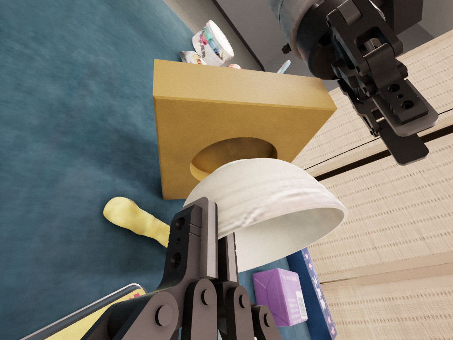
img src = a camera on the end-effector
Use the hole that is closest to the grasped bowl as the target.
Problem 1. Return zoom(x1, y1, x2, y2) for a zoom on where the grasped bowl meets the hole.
zoom(120, 40, 370, 290)
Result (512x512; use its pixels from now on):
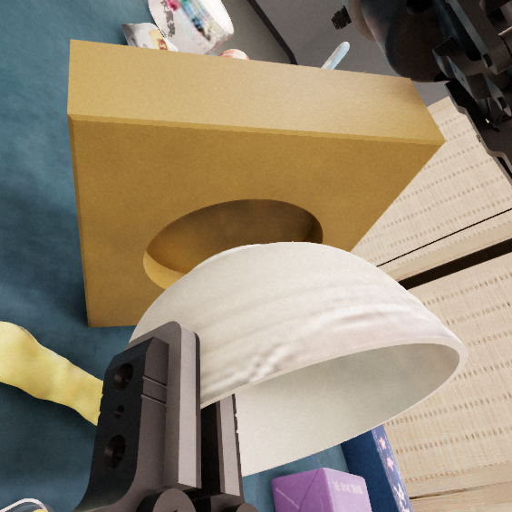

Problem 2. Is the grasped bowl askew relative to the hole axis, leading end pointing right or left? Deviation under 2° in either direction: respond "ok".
Left

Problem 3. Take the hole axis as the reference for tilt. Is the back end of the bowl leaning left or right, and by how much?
Right, 8.3°

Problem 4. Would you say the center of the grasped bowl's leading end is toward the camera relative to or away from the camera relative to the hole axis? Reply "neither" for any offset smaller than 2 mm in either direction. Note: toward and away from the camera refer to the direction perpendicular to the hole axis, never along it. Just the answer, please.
Toward

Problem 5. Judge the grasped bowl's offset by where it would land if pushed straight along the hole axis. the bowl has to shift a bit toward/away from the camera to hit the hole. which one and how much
away, 17.5 mm

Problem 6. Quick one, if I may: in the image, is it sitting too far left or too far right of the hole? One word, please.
left

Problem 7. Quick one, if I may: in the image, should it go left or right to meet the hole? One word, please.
right

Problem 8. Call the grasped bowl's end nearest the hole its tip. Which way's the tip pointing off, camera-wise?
Away from the camera.

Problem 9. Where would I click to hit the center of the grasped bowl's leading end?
(236, 285)

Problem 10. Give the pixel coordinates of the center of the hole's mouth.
(234, 256)

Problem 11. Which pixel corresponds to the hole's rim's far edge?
(241, 294)

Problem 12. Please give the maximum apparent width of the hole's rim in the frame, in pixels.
182

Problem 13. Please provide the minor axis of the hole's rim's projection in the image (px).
93

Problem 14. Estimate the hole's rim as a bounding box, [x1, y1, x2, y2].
[143, 199, 322, 297]

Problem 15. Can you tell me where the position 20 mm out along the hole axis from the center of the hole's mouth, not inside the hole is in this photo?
(241, 294)

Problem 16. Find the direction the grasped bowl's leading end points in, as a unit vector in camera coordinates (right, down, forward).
[-0.28, -0.78, 0.57]

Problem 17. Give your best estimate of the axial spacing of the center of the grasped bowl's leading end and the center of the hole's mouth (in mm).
23.8

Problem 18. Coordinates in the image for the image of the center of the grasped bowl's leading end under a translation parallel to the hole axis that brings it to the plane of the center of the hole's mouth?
(227, 237)

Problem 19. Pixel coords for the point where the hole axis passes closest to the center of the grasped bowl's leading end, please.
(242, 302)
